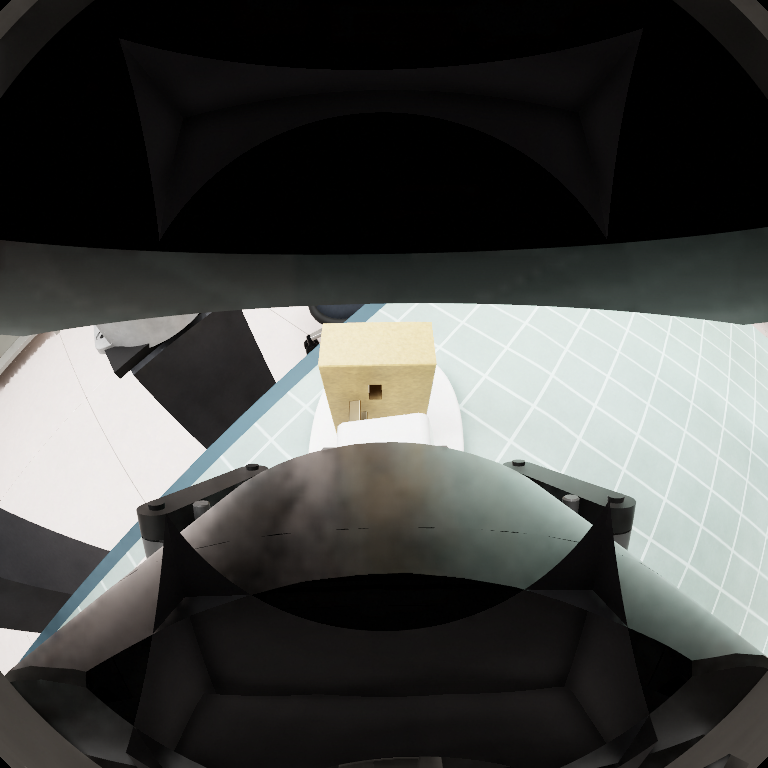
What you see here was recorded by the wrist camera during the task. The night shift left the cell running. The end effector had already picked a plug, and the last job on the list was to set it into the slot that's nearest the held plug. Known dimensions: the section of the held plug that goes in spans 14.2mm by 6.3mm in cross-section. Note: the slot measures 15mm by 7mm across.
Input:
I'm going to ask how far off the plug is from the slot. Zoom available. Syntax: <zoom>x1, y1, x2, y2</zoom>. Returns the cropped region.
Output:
<zoom>310, 370, 410, 470</zoom>
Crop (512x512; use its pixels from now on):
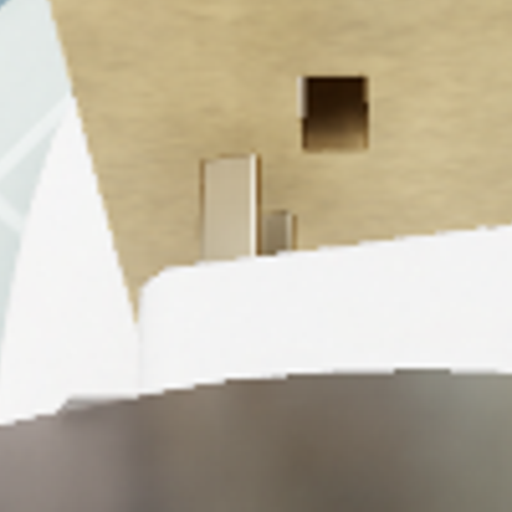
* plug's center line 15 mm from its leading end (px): [246, 315]
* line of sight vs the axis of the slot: 58 degrees
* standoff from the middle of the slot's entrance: 3.7 mm

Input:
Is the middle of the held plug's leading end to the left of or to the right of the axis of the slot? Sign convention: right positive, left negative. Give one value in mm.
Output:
-8.8

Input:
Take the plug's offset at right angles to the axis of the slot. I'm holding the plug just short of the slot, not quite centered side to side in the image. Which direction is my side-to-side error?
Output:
Leftward.
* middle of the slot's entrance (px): [334, 114]
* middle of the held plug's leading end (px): [249, 187]

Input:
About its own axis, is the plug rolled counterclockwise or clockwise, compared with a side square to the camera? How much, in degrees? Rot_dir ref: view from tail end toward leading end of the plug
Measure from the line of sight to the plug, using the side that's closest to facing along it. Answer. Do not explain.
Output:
counterclockwise, 18 degrees

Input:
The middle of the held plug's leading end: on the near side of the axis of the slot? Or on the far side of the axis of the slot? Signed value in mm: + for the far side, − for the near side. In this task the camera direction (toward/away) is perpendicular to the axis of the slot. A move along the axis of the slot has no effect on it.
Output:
8.8

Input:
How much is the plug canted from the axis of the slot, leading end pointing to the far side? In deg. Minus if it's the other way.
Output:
0
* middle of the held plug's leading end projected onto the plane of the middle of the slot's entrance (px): [249, 157]

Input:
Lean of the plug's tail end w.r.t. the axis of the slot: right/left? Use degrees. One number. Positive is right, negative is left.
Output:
0

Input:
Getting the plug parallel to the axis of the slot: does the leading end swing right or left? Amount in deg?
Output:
0 degrees

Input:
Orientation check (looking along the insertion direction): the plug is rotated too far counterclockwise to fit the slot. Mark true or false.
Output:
True

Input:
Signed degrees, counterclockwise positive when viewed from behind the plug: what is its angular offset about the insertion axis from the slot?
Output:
+13
